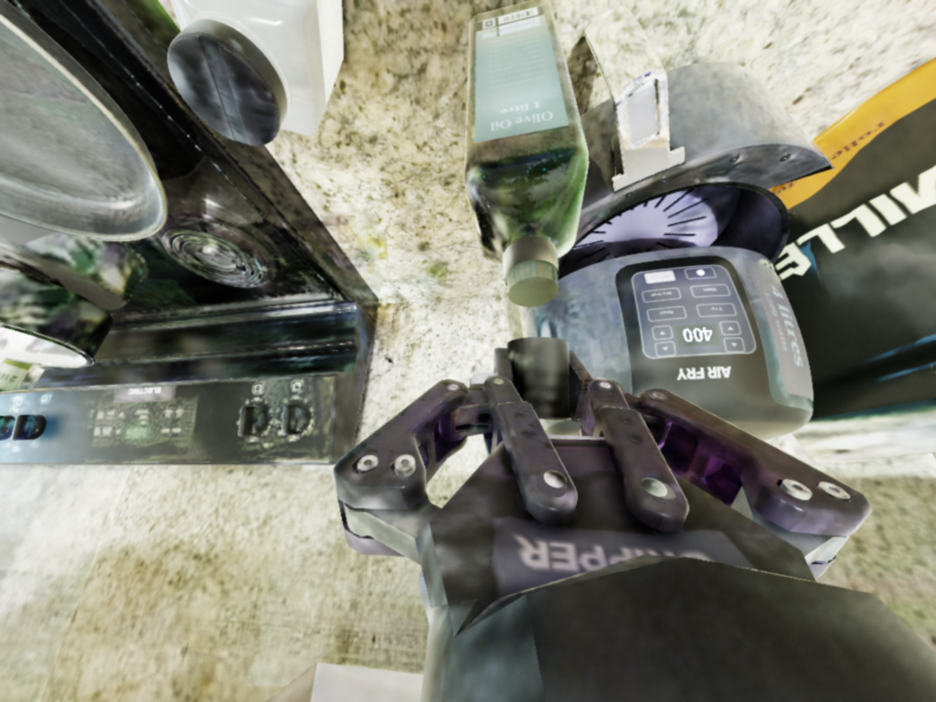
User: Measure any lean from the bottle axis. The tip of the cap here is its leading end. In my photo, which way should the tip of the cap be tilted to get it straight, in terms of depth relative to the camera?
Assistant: Away from the camera

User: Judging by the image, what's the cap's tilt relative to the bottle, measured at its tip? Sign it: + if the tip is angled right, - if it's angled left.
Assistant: 5°

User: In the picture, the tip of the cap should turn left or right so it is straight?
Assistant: left
